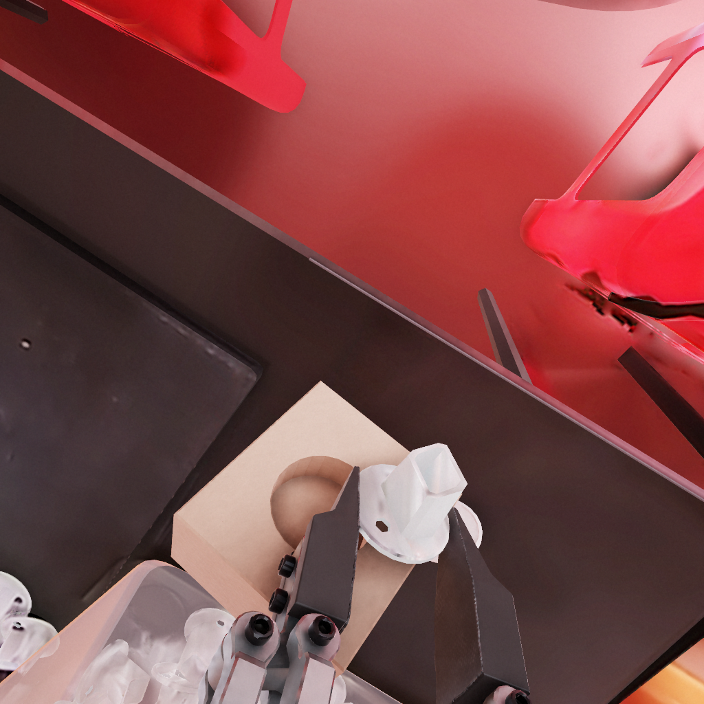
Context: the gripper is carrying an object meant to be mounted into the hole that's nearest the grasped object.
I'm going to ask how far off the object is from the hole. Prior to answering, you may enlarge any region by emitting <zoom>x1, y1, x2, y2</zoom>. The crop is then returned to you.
<zoom>210, 284, 630, 704</zoom>
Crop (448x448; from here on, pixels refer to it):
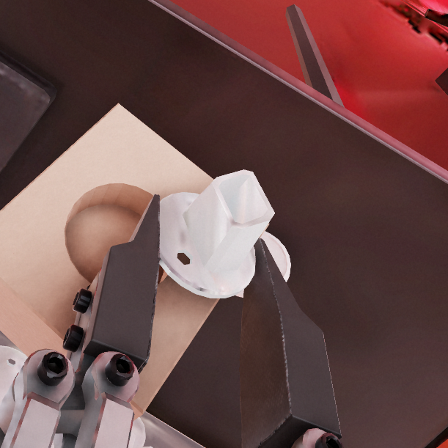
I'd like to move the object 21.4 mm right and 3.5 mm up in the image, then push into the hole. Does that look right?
No. That move goes the wrong way. Tilt the object's back end 8.4° left and 11.7° down in the image, pivoting on its leading end. Shift the object 21.4 mm left and 3.5 mm up in the image. Then guide it straight in.
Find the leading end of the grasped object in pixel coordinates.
(200, 244)
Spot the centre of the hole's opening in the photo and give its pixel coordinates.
(122, 235)
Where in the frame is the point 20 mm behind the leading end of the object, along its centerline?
(233, 203)
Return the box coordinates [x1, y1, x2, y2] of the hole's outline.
[64, 183, 178, 294]
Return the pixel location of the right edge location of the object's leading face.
(251, 255)
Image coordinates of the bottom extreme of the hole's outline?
(120, 294)
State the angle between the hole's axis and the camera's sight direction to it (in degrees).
26.5°
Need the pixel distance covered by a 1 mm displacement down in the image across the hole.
3.2
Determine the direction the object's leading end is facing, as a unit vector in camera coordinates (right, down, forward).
[-0.40, 0.72, 0.57]
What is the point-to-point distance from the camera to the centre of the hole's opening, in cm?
18.3 cm
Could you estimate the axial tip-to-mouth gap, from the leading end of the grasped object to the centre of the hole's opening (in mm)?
7.8 mm
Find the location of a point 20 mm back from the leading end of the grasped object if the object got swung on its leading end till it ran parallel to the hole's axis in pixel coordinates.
(225, 214)
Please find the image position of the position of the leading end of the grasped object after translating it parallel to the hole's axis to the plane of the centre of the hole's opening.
(192, 254)
